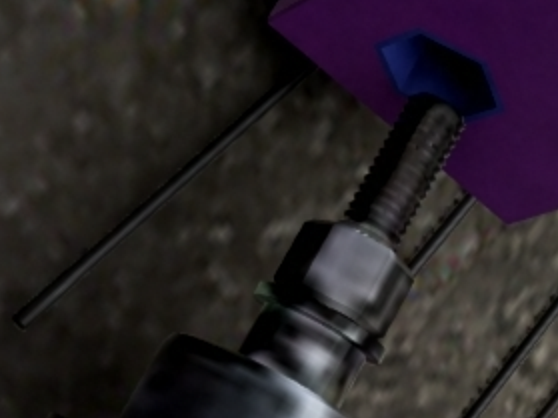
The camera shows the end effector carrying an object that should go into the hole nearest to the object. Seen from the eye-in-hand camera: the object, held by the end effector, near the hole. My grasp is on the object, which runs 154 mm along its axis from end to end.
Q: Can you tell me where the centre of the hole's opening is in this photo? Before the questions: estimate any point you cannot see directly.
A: x=439, y=77
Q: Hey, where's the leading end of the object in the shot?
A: x=439, y=106
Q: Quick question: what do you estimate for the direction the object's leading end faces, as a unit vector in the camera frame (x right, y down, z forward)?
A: [0.48, -0.86, 0.19]
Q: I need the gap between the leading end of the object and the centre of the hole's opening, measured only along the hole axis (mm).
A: 2.1 mm
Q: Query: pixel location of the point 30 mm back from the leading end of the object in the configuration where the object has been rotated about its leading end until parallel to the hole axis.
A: x=327, y=312
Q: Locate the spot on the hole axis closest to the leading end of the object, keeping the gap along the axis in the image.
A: x=431, y=91
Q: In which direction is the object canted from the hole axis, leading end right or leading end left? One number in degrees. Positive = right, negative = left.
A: 0
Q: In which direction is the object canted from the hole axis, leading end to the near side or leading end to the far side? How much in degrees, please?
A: near side, 15°
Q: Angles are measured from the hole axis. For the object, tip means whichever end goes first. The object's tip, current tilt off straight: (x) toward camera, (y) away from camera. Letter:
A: x
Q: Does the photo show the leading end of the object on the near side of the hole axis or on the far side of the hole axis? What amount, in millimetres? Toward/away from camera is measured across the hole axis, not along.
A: far side, 1.9 mm
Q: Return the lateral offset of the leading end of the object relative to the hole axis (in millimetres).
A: 2.5 mm
